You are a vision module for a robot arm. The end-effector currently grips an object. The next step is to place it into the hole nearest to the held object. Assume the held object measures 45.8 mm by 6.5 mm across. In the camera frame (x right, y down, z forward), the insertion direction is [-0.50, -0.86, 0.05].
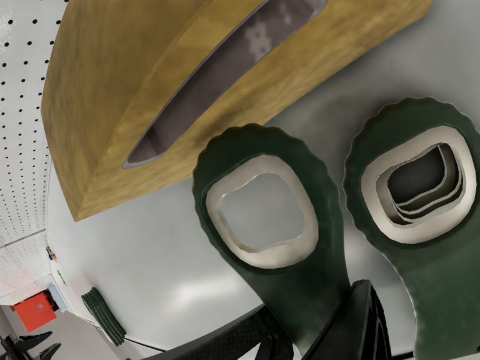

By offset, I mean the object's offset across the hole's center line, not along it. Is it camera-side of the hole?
No.
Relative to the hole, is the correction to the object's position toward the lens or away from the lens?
Toward the lens
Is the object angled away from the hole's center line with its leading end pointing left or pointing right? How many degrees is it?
left, 0.4°
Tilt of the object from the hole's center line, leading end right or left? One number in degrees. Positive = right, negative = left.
-0.4
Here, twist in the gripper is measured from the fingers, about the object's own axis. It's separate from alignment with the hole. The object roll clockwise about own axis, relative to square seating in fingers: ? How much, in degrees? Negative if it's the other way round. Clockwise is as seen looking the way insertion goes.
-5.2
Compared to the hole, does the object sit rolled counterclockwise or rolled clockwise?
counterclockwise
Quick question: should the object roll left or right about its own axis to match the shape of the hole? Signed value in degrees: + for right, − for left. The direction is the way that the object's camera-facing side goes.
+5.0
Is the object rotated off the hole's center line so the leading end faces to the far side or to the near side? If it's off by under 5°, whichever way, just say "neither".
neither
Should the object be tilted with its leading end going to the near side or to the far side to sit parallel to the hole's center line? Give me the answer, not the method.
near side
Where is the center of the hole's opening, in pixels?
(200, 94)
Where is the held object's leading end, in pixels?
(213, 137)
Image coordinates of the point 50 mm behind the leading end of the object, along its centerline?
(304, 291)
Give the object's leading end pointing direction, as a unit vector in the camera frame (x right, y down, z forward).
[-0.51, -0.86, 0.07]
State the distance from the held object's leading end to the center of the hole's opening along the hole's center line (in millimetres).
3 mm
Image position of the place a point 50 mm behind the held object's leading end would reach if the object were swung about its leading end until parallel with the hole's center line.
(302, 290)
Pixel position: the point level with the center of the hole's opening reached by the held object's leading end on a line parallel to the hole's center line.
(208, 129)
